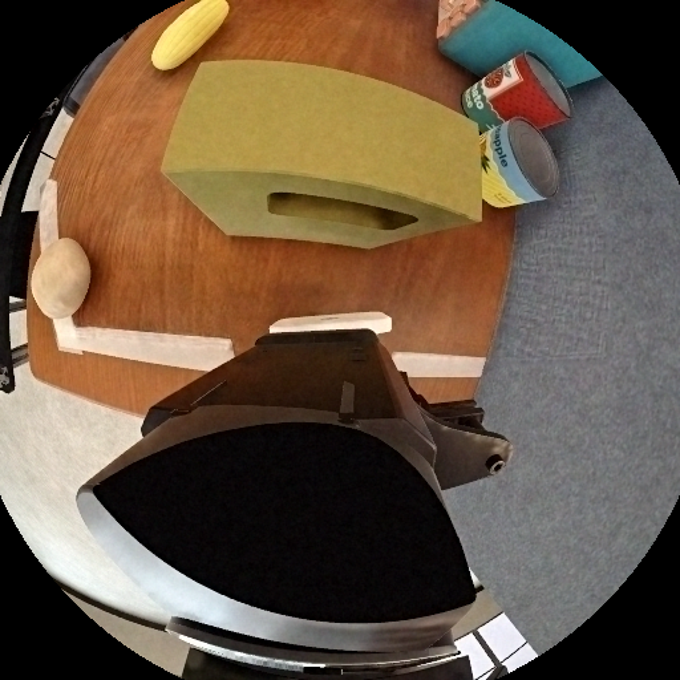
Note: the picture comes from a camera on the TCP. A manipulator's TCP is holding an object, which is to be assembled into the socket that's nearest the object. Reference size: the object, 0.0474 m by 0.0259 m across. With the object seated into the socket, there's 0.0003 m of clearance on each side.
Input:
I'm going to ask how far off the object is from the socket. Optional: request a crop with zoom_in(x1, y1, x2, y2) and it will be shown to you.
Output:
zoom_in(240, 130, 530, 420)
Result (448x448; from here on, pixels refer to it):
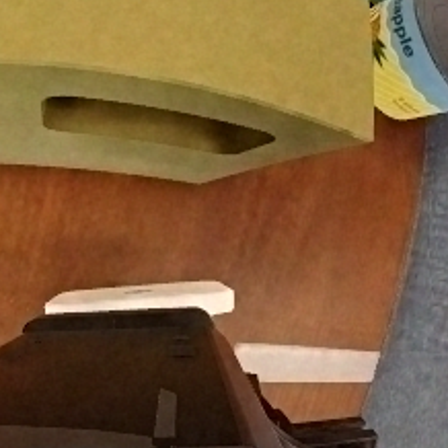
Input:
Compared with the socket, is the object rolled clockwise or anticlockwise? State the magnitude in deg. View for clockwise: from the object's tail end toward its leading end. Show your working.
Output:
Across its leading end, its midline runs from x=50, y=298 to x=226, y=284
Matched to the socket, that would run from x=48, y=301 to x=220, y=282
So it's rolled about 12° anticlockwise
Answer: 12° anticlockwise
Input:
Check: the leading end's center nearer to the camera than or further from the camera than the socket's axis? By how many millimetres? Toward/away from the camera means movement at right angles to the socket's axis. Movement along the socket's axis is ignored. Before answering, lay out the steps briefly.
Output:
Leading end at x=138, y=291, socket at x=155, y=127
Gap along the axis ≈ 38.1 mm
Pushed straight in, it lands at x=152, y=148
Its miss has a component of 20.8 px further from the camera
Scale that way ≈ 1.02 px/mm
Offset = 20.8 / 1.02 = 20.4 mm
Answer: 20.4 mm further
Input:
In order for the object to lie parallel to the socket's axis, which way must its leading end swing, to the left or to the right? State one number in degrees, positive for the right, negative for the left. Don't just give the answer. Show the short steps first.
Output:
Leading end at x=138, y=291
10 mm back along its center line: x=141, y=327
If it were straight, that would be at x=135, y=327
The difference has a component of 6.3 px to the right
At about 3.71 px/mm, that's 6.3 / 3.71 = 1.7 mm
Its tail end leans asin(1.7 / 10) = 10° that way, so its leading end points to the left
Answer: 10
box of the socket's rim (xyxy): [40, 93, 285, 156]
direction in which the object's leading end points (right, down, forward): [-0.07, -0.97, -0.22]
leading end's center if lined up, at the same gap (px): x=137, y=303
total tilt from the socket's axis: 10°
